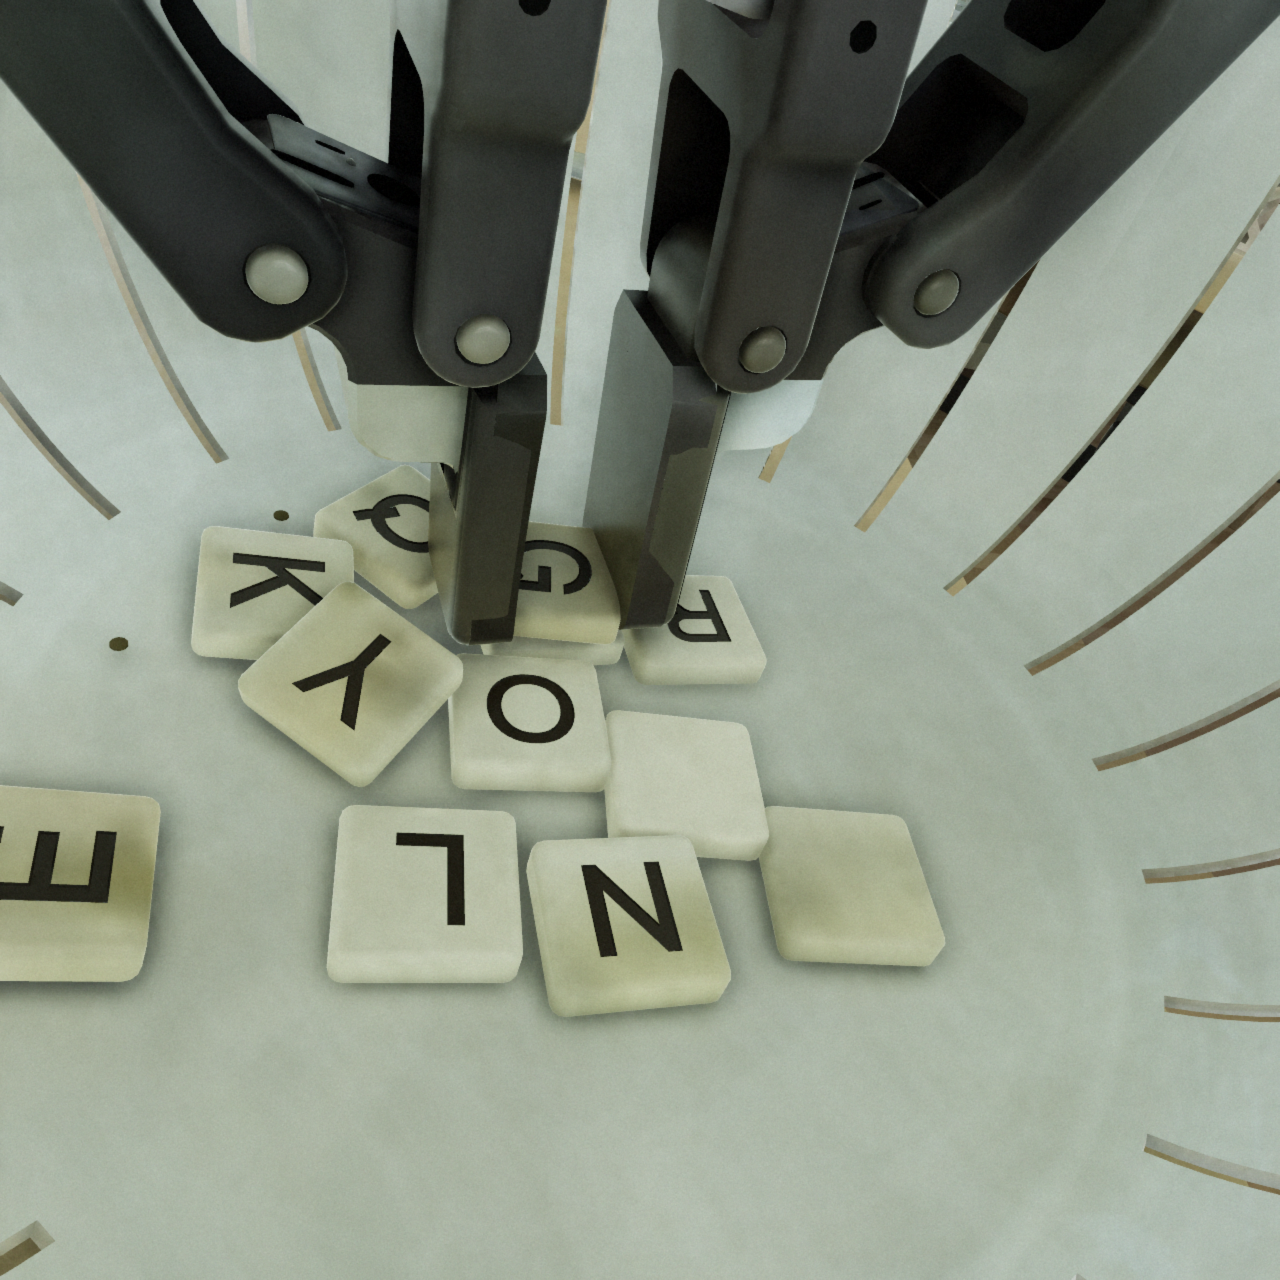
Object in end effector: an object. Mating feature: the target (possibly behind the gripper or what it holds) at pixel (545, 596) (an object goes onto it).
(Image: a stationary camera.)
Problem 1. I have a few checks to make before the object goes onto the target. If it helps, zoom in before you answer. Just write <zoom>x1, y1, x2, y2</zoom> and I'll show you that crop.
<zoom>400, 460, 690, 750</zoom>
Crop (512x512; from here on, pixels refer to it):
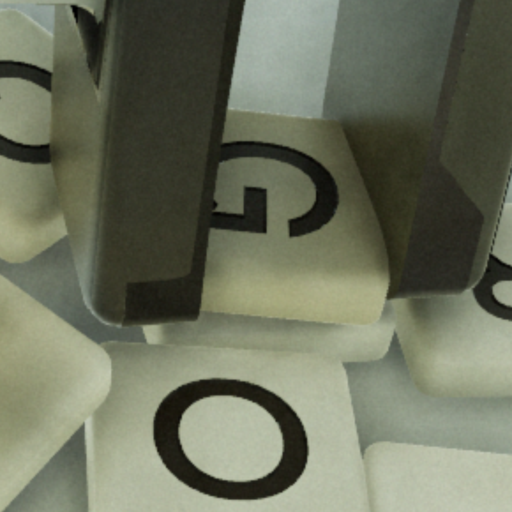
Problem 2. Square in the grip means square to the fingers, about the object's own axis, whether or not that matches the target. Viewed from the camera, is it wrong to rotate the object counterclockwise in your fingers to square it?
No
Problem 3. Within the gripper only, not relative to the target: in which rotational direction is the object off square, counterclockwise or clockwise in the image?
Clockwise
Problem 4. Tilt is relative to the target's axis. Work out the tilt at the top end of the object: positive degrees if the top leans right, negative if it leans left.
-3°
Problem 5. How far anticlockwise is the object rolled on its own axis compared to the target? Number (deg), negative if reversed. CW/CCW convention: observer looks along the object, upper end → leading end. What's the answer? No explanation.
-15
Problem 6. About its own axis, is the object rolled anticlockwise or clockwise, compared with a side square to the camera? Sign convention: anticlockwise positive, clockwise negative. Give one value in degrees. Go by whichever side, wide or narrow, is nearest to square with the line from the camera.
6
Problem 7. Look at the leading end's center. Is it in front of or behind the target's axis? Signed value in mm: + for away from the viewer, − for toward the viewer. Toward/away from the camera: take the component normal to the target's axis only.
-1
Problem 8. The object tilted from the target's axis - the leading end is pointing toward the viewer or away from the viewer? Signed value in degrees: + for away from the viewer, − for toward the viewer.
3
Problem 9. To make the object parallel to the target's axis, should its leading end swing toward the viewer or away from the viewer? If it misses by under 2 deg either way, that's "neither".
toward
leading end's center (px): (256, 232)
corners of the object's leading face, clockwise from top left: (139, 139), (373, 165), (381, 331), (125, 307)
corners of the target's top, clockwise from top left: (111, 164), (337, 161), (406, 321), (163, 333)
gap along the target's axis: 1 mm
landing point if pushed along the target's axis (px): (253, 245)
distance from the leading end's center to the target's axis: 1 mm
